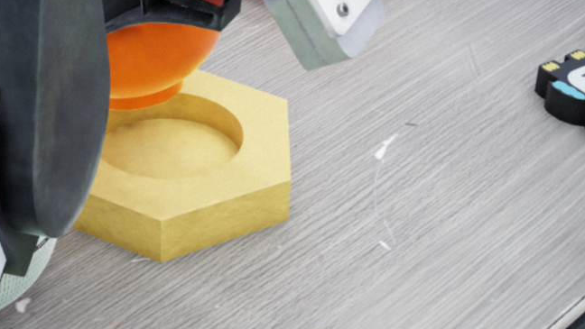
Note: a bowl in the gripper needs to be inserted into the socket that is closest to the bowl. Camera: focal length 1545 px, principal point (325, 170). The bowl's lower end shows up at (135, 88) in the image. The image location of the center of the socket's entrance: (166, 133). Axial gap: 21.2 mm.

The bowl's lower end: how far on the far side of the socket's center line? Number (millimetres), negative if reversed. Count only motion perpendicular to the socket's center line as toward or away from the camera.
10.6
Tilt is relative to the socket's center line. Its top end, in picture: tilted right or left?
left
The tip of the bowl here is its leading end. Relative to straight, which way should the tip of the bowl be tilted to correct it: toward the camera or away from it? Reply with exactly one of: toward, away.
away
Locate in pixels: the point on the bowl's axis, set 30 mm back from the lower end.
(127, 36)
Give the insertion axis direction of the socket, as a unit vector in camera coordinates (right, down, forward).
[-0.07, 0.81, 0.58]
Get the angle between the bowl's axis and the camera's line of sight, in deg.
64.1°
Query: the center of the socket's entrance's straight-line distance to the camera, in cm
81.6 cm
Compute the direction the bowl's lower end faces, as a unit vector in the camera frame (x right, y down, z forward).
[0.08, 0.86, 0.50]
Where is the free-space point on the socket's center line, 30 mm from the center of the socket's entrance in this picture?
(167, 85)
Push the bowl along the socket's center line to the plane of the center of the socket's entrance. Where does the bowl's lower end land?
(135, 122)
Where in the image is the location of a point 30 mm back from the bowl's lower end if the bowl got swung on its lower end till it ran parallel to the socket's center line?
(135, 39)
